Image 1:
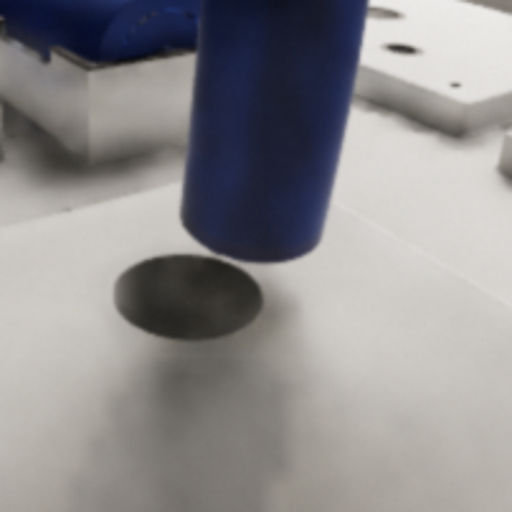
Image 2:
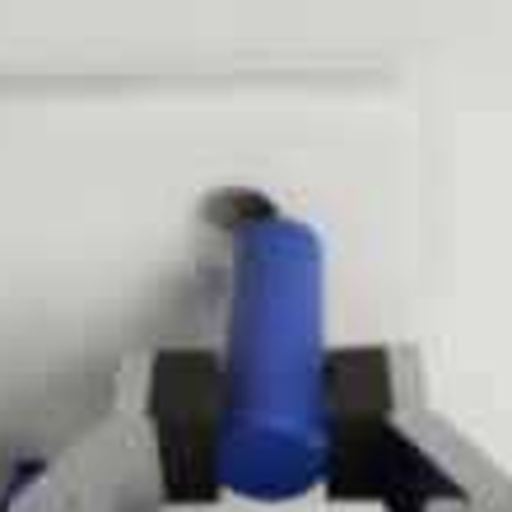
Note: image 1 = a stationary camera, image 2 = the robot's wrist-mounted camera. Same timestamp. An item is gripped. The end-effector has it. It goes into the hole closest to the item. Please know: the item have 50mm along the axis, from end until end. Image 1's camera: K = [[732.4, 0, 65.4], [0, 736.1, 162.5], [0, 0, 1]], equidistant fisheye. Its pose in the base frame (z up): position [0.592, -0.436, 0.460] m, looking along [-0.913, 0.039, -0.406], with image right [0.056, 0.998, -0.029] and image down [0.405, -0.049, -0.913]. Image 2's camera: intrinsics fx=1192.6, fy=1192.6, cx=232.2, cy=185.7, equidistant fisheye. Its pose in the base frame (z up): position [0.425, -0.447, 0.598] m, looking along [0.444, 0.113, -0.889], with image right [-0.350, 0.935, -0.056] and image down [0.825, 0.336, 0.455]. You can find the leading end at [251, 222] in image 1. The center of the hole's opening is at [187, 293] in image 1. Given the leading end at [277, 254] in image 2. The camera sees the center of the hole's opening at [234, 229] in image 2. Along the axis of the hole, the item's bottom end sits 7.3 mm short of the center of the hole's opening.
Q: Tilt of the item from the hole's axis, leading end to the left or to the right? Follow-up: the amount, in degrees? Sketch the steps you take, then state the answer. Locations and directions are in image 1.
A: Leading end at [251, 222]
20 mm back along its center line: [277, 52]
If it were straight, that would be at [264, 46]
The difference has a component of 12.8 px to the right
At about 9.88 px/mm, that's 12.8 / 9.88 = 1.3 mm
Its rear end leans asin(1.3 / 20) = 4° that way, so its leading end points to the left
So: Left, 4°
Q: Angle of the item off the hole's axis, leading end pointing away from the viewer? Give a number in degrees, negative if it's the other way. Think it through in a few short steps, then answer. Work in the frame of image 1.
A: Leading end at [251, 222]
20 mm back along its center line: [277, 52]
If it were straight, that would be at [264, 46]
The difference has a component of 4.2 px toward the viewer
At about 2.62 px/mm, that's 4.2 / 2.62 = 1.6 mm
Its rear end leans asin(1.6 / 20) = 5° that way, so its leading end points away from the viewer
So: 5
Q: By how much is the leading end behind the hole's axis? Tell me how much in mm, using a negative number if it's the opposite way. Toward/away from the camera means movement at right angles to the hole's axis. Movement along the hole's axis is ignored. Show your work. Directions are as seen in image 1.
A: Image 1: leading end at [251, 222], hole at [187, 293]
Image 2: leading end at [277, 254], hole at [234, 229]
Let g be the gap along the axis, d the offset away from image 1's camera, and s the offset to the right in image 1
s ≈ 6.5 mm
In image 1 it looks 8.1 mm out along the axis: 0.83 g + 0.56 d - 0.03 s = 8.1
In image 2 it looks 3.4 mm out along the axis: 0.49 g - 0.74 d + 0.45 s = 3.4
Solving: g = 7.2 mm, d = 4.1 mm
So: 4.1
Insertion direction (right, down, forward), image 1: [0.03, 0.91, 0.41]
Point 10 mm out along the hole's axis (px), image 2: [231, 258]
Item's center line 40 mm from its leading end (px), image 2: [271, 417]
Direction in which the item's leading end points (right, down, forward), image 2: [0.05, -0.54, 0.84]
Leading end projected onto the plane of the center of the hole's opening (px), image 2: [278, 233]
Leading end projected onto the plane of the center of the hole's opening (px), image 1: [245, 277]
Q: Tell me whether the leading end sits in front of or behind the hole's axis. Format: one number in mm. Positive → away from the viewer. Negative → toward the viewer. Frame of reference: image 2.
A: 0.1
